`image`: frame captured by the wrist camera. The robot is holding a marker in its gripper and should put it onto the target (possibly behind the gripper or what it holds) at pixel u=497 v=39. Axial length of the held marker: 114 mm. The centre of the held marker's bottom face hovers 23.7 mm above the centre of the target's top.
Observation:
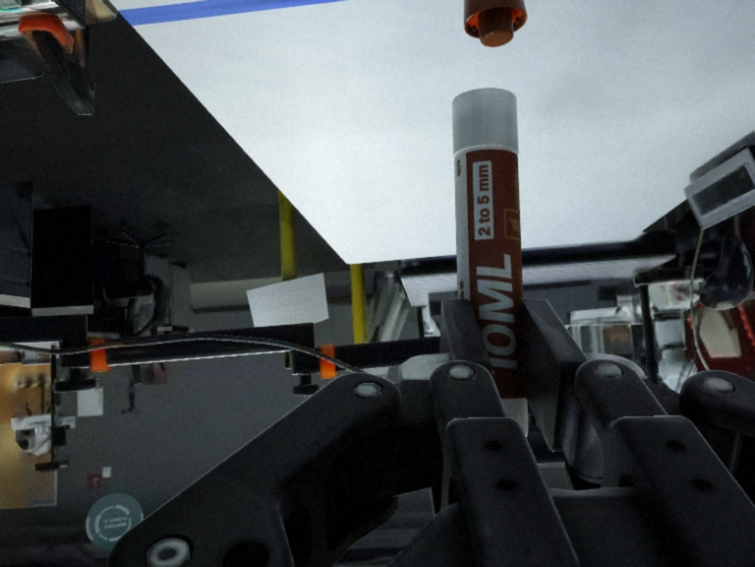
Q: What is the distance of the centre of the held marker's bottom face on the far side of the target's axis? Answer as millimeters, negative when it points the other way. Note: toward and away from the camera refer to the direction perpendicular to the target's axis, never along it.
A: -12.8

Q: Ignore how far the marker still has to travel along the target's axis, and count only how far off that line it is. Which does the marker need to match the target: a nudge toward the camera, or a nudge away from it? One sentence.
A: It needs a nudge away from the camera.

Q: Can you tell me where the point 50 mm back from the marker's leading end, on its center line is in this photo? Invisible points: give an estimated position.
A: (489, 278)

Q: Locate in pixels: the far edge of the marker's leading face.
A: (485, 112)

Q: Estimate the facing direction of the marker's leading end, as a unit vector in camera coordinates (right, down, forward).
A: [-0.01, -0.99, 0.13]

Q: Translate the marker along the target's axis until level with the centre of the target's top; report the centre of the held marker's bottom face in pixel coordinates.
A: (476, 21)
